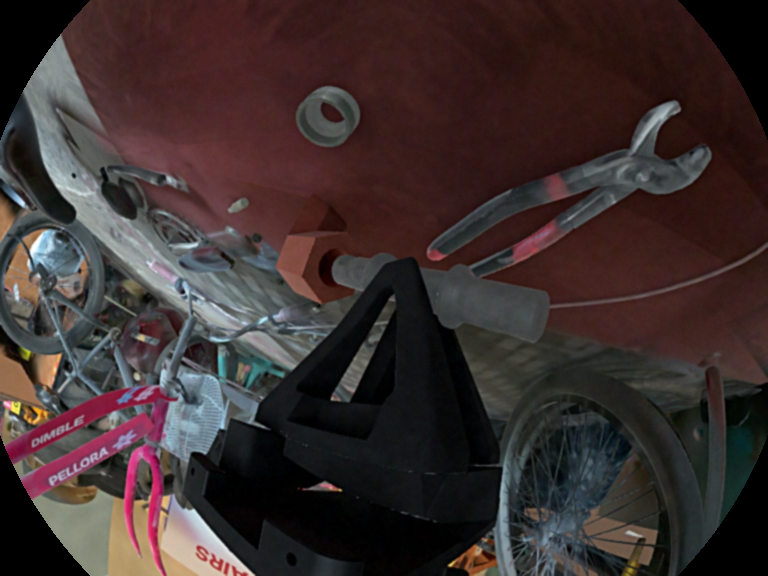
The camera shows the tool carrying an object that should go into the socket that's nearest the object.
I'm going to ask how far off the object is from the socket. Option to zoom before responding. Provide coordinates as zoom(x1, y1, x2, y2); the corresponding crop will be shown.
zoom(260, 150, 500, 390)
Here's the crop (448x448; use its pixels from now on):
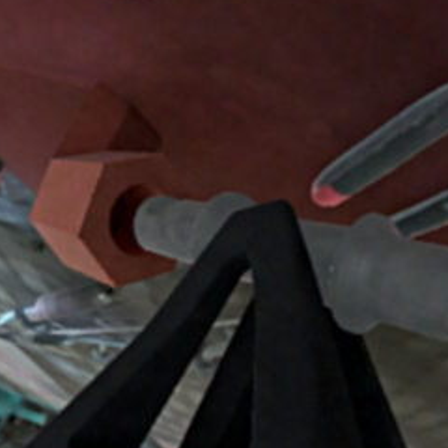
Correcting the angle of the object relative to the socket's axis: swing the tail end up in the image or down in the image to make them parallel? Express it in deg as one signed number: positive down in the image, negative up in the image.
0
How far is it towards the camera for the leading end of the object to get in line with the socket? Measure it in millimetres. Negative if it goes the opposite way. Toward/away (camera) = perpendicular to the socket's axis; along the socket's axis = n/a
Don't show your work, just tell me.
-9
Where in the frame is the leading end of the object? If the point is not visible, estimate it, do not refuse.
(155, 223)
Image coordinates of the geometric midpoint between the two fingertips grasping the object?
(282, 231)
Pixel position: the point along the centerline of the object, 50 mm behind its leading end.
(284, 253)
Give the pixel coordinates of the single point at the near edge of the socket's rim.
(109, 213)
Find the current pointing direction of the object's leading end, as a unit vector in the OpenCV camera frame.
[-0.68, -0.18, 0.71]
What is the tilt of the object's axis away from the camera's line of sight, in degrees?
36 degrees
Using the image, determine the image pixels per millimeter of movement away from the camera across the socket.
2.5
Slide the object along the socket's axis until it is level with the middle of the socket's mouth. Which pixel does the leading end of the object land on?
(117, 214)
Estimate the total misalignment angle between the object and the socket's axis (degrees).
0 degrees
